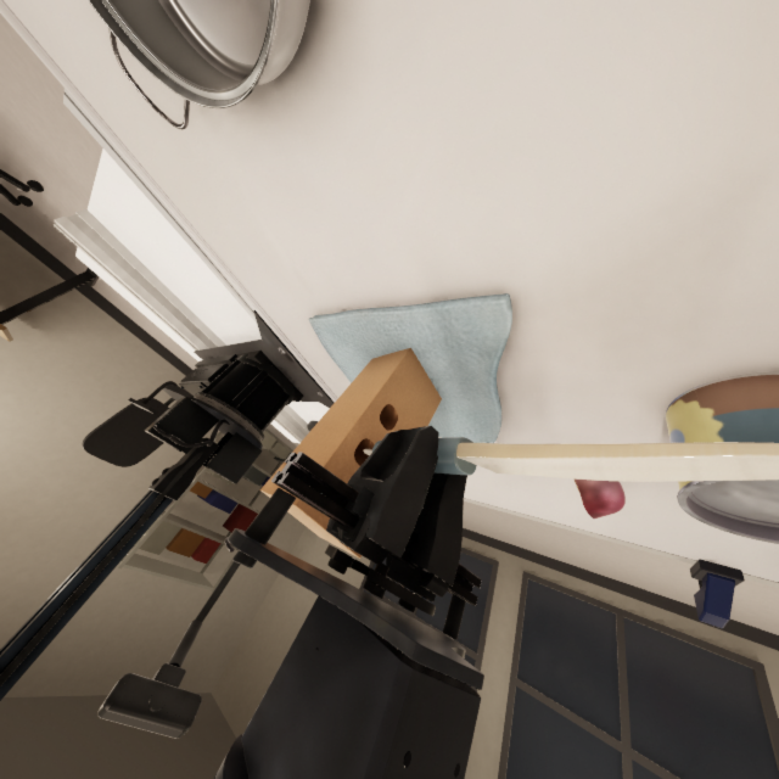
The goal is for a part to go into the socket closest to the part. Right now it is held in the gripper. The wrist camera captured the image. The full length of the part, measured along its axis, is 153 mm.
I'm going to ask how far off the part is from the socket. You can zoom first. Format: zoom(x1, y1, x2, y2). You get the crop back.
zoom(290, 380, 420, 510)
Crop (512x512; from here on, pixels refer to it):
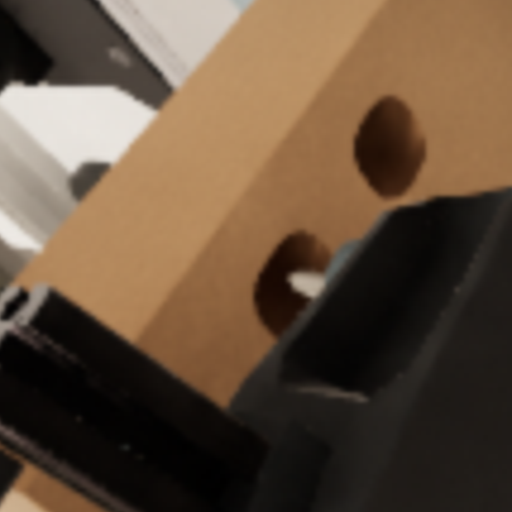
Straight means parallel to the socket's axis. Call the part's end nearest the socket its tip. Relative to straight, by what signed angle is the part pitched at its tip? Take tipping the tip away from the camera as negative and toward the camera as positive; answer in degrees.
-9°
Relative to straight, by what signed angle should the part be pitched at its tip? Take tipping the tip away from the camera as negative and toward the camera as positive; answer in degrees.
+9°
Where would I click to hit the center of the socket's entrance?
x=299, y=289
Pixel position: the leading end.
x=309, y=289
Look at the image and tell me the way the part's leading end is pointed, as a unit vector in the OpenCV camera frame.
[-0.61, 0.19, 0.77]
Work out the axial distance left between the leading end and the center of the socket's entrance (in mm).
2.1 mm
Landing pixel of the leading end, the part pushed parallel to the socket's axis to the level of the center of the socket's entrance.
x=300, y=289
